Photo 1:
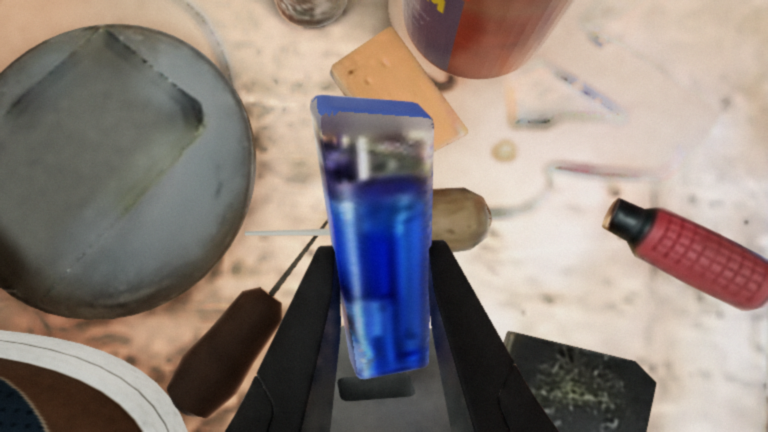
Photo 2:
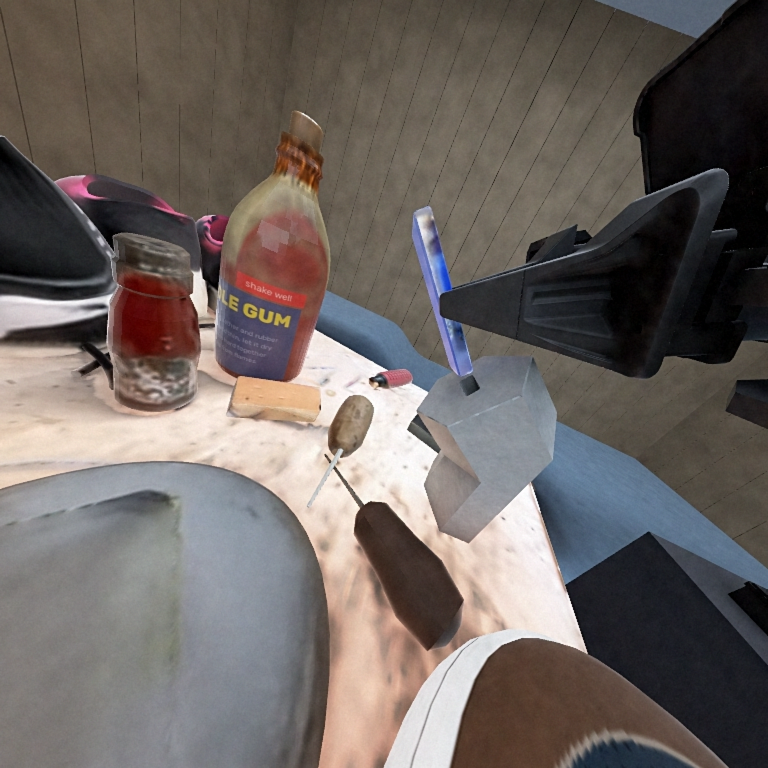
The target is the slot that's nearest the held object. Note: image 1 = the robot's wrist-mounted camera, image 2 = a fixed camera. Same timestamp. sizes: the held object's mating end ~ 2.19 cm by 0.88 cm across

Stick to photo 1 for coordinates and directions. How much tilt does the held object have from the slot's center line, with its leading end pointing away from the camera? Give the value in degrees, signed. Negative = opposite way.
11.6
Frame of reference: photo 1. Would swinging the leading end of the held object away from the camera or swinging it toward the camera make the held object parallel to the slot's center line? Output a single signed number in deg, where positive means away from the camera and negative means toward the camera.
-11.6
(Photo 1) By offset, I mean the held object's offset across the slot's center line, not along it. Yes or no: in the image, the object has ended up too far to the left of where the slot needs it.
No
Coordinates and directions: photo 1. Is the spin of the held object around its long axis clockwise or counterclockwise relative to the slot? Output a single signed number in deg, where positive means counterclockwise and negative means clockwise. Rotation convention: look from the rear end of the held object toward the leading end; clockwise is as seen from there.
8.1
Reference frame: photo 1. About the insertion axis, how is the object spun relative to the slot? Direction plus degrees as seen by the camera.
CCW 8.1°
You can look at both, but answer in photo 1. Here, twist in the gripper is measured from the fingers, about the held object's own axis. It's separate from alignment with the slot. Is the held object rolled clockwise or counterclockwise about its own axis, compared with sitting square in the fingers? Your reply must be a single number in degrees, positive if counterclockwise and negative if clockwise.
9.9
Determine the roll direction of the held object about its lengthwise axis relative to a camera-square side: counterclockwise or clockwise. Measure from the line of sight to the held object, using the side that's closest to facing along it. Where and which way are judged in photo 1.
Counterclockwise
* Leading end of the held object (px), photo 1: (389, 364)
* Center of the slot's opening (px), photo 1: (375, 386)
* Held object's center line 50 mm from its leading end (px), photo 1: (380, 229)
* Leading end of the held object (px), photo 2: (461, 370)
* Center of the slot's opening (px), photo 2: (468, 385)
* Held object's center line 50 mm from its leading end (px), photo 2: (437, 284)
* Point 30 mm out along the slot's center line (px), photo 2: (445, 341)
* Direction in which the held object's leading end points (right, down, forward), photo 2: [0.36, 0.88, 0.32]
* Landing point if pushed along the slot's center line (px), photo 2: (467, 381)
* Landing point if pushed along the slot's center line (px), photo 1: (391, 386)
